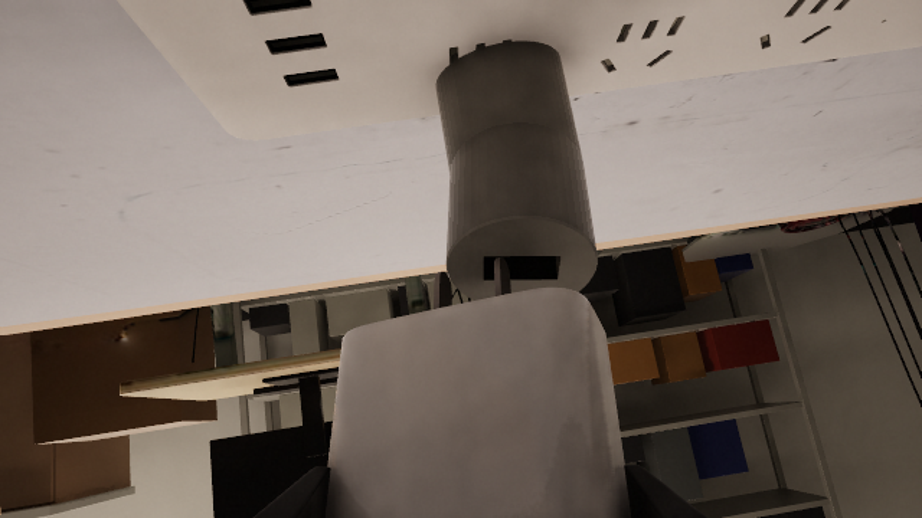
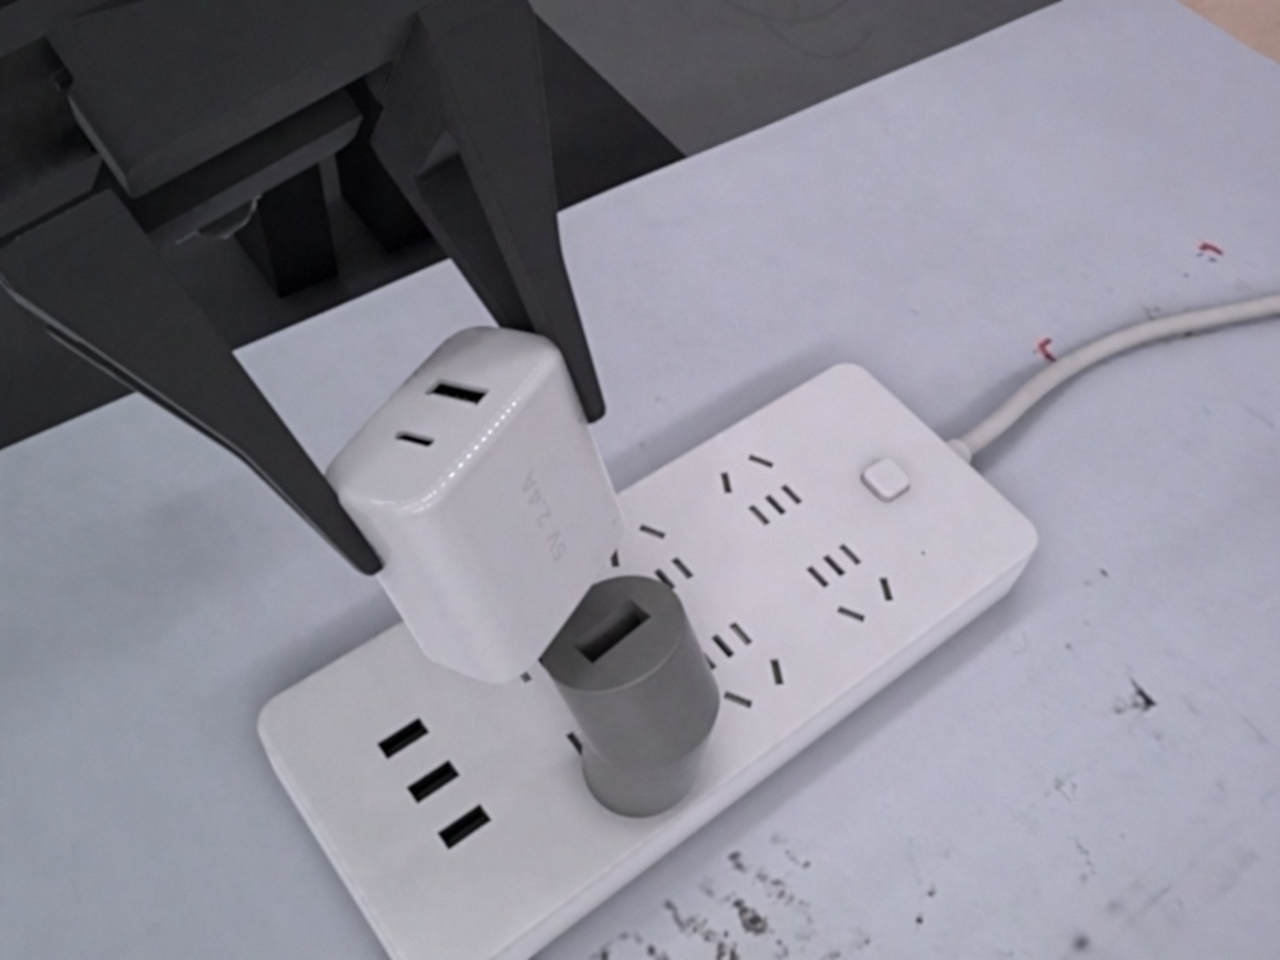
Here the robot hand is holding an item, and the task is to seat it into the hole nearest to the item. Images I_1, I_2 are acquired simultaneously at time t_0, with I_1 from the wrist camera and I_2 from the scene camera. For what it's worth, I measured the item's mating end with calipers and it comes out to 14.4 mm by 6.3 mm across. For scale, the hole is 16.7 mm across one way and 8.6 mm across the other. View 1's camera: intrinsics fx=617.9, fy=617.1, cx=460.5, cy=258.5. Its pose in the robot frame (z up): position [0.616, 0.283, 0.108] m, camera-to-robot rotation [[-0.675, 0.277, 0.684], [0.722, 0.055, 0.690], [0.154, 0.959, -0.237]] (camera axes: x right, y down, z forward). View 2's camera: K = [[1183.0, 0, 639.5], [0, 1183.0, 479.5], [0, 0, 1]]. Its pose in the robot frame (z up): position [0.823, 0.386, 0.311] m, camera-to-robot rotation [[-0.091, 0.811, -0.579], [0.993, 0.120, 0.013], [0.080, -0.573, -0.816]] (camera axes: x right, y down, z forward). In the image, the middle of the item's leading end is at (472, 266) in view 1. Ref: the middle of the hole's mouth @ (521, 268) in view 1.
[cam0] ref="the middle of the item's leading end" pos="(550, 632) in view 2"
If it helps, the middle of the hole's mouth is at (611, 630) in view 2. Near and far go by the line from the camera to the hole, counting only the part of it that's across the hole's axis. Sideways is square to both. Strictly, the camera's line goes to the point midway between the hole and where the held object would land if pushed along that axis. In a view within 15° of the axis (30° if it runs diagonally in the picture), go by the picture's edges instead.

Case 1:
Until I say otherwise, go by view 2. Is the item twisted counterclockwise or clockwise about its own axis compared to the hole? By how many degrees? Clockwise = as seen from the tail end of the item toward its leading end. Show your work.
Across its leading end, its midline runs from (532, 657) to (567, 607)
Matched to the hole, that would run from (523, 652) to (576, 612)
So it's rolled about 21° counterclockwise
Answer: Counterclockwise, 21°

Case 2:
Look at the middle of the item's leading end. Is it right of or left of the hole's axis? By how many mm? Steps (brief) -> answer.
Leading end at (550, 632), hole at (611, 630)
Gap along the axis ≈ 4.6 mm
Pushed straight in, it lands at (557, 645)
Its miss has a component of 54.4 px left
Scale that way ≈ 4.57 px/mm
Offset = 54.4 / 4.57 = 11.9 mm
Answer: Left, 11.9 mm

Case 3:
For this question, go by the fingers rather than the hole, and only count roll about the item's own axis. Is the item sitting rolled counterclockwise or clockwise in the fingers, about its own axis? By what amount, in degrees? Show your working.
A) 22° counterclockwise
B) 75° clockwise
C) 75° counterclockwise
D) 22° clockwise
Across its leading end, its midline runs from (532, 657) to (567, 607)
Square in the fingers, that would run from (523, 652) to (576, 612)
So it's rolled about 22° counterclockwise
Answer: A

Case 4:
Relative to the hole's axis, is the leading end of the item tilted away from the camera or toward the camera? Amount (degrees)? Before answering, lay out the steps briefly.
If it were straight, the item would be seen about 47° from end-on
It's seen about 42° from end-on
Its tail end leans 47 - 42 = 5° toward the camera, so its leading end points away from the camera
Answer: Away, 5°
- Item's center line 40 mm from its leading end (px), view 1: (474, 462)
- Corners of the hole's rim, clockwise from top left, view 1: (483, 256), (561, 255), (557, 279), (483, 280)
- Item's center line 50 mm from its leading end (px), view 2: (471, 472)
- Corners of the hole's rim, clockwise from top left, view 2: (571, 644), (629, 598), (651, 616), (592, 664)
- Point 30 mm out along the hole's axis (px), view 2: (563, 536)
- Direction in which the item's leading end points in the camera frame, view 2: [0.25, 0.69, 0.68]
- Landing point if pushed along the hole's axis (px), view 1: (472, 249)
